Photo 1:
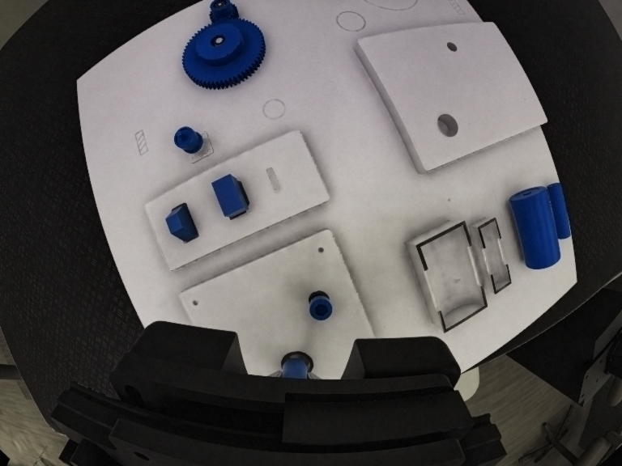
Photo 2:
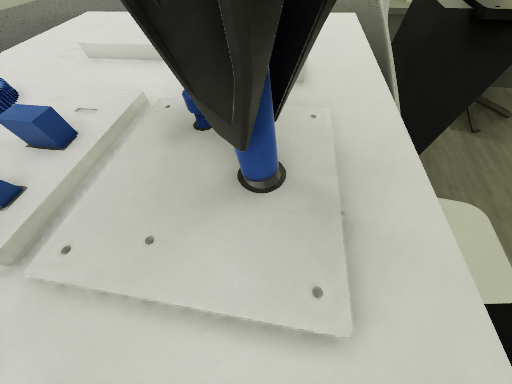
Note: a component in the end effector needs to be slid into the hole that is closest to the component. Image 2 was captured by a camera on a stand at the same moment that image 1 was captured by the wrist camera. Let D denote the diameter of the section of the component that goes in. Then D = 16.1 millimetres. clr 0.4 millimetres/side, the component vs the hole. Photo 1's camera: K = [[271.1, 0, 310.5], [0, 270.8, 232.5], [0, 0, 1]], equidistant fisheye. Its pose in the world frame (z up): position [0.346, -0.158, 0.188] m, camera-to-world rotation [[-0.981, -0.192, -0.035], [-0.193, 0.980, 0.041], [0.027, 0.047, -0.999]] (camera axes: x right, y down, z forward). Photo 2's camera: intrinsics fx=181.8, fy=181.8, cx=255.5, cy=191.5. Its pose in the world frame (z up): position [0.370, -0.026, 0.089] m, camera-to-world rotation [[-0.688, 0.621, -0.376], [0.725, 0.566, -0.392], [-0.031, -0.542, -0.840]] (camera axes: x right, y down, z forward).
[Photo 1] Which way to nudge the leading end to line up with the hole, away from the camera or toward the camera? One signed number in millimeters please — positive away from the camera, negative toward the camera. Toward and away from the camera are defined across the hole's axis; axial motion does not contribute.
-0.2
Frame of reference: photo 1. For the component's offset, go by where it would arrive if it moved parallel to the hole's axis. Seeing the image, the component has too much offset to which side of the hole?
The left
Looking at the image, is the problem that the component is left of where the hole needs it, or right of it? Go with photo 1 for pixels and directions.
It's left of it.
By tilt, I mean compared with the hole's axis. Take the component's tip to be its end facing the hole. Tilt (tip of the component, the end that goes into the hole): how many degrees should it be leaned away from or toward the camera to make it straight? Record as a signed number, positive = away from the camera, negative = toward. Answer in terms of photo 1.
-9.9°
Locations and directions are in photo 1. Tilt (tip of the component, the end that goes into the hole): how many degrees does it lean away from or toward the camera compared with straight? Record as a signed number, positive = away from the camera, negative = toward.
9.9°
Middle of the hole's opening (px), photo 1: (297, 365)
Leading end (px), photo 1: (294, 368)
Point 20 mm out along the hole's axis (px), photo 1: (296, 381)
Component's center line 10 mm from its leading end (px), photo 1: (294, 374)
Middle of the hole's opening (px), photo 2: (261, 173)
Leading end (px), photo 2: (260, 168)
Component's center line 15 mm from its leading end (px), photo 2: (253, 139)
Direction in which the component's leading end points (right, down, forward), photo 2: [0.17, 0.62, 0.77]
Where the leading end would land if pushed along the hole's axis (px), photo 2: (260, 175)
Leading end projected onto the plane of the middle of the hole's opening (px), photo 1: (295, 365)
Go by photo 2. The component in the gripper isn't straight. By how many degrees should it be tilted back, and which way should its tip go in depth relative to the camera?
5.7°, tip away from the camera
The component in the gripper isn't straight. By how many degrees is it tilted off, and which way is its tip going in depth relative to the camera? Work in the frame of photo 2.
5.7°, tip toward the camera
